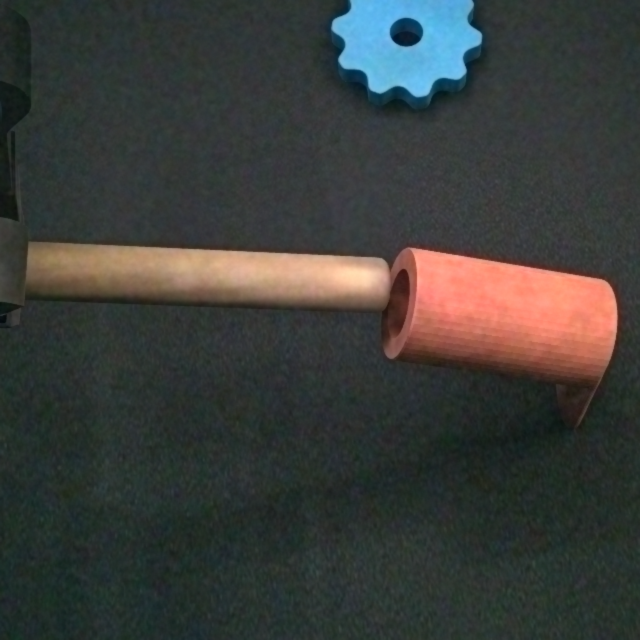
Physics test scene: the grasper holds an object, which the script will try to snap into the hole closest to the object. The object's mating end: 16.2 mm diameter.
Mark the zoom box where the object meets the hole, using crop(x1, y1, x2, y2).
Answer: crop(180, 140, 460, 420)
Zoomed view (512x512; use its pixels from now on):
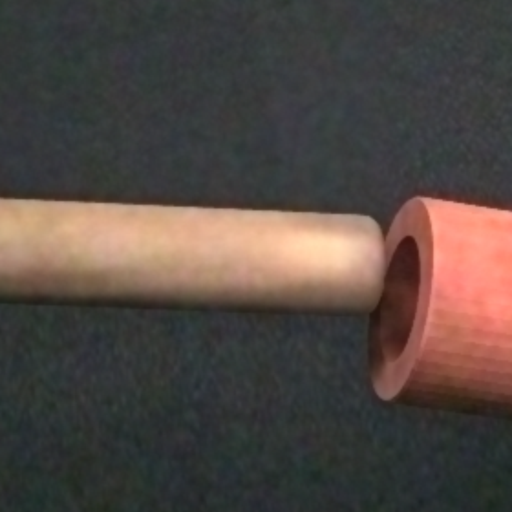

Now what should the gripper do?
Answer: Swing the object's back end 7.1 degrees toward the top of the picture, pivoting on its leading end. Move the object 4.4 mm toward the bottom of the picture and 2.8 mm toward the viewer. Then slide it straight in.

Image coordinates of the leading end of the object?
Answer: (376, 266)

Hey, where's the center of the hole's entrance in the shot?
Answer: (399, 298)

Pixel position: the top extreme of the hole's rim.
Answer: (409, 235)

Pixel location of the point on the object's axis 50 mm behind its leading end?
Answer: (55, 256)

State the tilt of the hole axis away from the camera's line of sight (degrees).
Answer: 73.5 degrees

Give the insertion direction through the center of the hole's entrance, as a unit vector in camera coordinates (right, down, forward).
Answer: [0.96, 0.14, 0.23]
